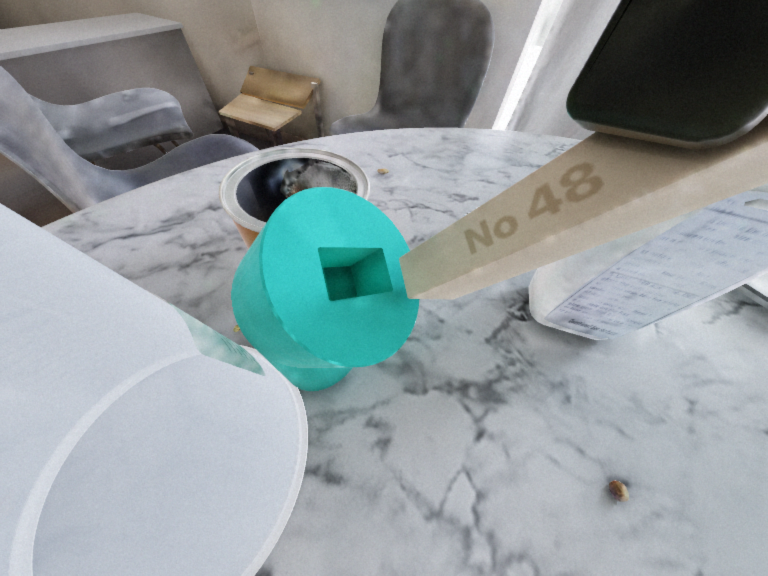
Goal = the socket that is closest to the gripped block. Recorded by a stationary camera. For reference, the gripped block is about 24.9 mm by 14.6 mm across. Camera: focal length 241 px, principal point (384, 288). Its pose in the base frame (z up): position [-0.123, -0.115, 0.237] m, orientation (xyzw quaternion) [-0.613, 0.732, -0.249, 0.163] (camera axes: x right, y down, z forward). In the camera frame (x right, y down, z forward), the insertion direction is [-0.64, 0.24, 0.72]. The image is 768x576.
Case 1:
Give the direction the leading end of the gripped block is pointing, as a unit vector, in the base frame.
[0.23, 0.53, -0.81]
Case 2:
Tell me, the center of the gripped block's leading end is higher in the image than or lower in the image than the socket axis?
Lower
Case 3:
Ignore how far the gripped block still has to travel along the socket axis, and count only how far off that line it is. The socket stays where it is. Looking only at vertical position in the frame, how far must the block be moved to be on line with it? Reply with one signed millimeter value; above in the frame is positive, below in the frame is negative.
+12.1 mm
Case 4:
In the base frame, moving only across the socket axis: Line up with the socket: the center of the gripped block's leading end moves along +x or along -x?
+x
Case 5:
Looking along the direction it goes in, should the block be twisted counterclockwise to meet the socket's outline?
Yes.
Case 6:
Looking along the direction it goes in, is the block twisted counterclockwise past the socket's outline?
No.
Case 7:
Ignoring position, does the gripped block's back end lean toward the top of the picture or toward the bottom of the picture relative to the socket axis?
Up
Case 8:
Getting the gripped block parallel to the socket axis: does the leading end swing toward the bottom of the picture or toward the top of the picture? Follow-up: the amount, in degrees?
Up, 5°
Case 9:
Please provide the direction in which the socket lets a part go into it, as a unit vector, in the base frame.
[0.32, 0.54, -0.78]
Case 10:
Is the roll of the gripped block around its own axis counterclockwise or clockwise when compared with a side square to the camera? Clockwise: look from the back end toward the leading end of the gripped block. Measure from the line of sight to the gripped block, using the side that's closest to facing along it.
Clockwise
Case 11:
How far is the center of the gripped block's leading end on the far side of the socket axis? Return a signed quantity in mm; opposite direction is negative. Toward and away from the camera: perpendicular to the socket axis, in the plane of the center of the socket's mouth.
17.3
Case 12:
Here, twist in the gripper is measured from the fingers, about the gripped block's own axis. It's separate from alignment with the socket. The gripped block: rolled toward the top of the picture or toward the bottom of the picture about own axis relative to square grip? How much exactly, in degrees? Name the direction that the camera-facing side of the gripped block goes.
Up, 7°
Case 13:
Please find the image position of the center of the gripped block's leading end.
(426, 280)
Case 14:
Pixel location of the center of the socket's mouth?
(359, 271)
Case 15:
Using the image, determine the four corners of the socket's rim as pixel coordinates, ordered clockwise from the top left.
(317, 247), (382, 247), (393, 291), (329, 301)
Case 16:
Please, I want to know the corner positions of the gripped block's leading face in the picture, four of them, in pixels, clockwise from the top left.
(397, 257), (442, 265), (452, 299), (407, 299)
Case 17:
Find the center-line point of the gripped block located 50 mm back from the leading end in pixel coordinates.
(602, 195)
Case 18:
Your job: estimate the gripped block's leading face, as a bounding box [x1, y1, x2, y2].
[397, 257, 452, 299]
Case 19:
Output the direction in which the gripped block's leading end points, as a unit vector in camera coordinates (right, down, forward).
[-0.62, 0.34, 0.71]
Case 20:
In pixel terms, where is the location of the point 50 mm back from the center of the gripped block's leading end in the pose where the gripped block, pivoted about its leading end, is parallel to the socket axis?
(612, 216)
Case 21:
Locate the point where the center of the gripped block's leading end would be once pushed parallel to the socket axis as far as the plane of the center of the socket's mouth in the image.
(403, 288)
